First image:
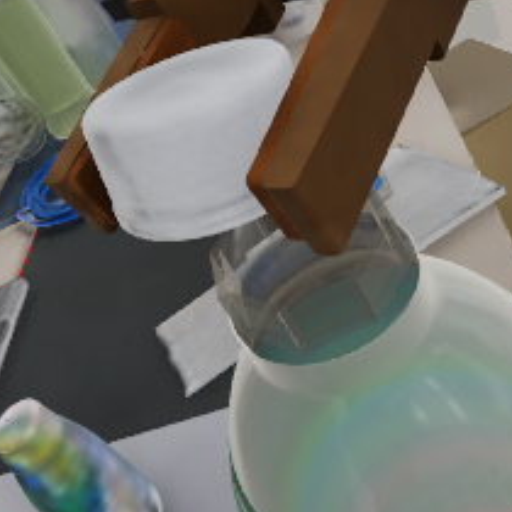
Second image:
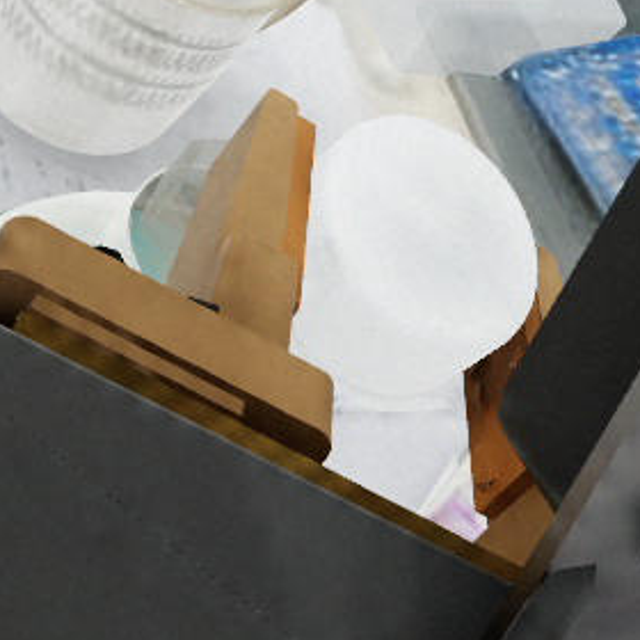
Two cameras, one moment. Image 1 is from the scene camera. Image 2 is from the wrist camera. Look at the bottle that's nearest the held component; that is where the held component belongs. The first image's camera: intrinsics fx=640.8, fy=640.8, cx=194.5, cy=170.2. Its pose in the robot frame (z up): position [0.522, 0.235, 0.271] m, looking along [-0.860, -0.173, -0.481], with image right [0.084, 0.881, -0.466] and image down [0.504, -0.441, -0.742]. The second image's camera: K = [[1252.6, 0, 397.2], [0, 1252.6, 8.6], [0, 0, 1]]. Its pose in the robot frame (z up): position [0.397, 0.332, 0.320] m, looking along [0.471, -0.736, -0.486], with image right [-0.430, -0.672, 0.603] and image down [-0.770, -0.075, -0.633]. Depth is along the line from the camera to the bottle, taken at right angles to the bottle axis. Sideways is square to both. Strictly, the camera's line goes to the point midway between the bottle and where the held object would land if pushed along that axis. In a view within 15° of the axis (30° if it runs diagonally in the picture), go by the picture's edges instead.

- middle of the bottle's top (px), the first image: [295, 236]
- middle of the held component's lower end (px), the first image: [218, 180]
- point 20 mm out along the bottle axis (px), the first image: [225, 112]
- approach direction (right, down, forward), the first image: [0.47, 0.74, 0.48]
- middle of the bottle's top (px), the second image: [258, 216]
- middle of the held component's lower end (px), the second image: [364, 281]
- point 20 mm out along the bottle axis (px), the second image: [354, 120]
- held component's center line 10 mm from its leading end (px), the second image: [409, 247]
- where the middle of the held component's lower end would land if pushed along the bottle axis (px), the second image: [341, 302]
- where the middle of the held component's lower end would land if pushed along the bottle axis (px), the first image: [232, 204]
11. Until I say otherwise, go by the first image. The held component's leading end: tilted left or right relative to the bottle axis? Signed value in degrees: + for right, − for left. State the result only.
-10
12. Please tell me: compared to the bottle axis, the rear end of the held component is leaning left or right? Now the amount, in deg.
right, 10°
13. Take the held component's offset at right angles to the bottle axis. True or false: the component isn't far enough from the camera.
False
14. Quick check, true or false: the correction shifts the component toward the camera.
True
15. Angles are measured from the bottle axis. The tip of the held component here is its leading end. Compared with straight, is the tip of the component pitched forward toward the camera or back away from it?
The tip is pitched forward toward the camera.
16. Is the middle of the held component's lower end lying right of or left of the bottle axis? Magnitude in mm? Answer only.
left, 5 mm
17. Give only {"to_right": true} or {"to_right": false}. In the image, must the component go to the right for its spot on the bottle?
{"to_right": true}
